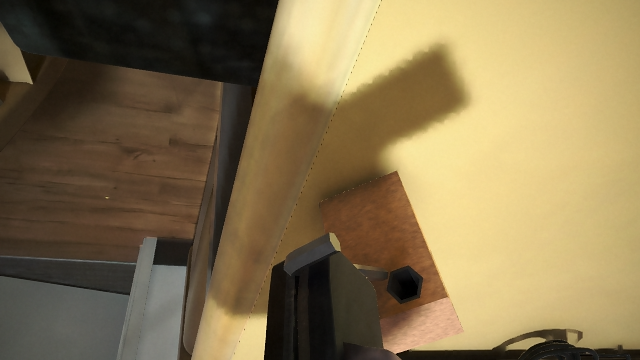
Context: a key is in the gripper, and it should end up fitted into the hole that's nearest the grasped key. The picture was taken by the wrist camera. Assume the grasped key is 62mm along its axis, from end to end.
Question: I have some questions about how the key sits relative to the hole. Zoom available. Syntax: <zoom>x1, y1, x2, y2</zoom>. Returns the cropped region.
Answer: <zoom>320, 210, 450, 340</zoom>
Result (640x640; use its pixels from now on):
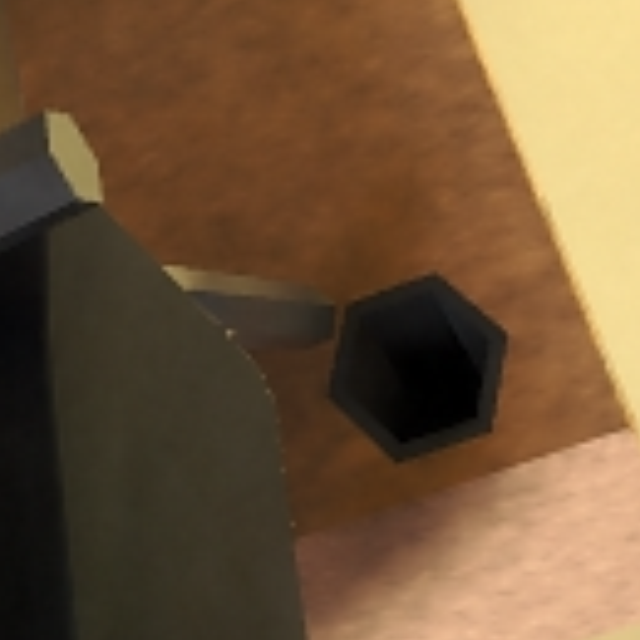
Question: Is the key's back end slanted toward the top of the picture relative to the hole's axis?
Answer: no
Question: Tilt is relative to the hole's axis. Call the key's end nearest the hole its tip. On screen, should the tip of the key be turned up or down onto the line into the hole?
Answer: down
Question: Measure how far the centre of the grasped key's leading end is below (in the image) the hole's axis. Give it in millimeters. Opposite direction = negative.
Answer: -4
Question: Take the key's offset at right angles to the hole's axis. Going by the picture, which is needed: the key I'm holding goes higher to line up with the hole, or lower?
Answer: lower
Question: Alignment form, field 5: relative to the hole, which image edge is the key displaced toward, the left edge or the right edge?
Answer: Left edge
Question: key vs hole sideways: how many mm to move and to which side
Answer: 7 mm, right
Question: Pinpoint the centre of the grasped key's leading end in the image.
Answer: (307, 318)
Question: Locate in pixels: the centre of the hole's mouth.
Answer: (416, 365)
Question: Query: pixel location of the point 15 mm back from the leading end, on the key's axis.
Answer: (227, 310)
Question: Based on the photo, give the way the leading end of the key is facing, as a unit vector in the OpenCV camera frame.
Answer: [0.46, 0.23, 0.86]
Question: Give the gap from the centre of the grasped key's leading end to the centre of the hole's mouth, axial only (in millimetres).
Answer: 2 mm
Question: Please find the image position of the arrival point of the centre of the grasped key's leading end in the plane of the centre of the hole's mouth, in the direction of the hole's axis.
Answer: (314, 328)
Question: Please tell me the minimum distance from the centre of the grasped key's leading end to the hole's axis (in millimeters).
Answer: 8 mm
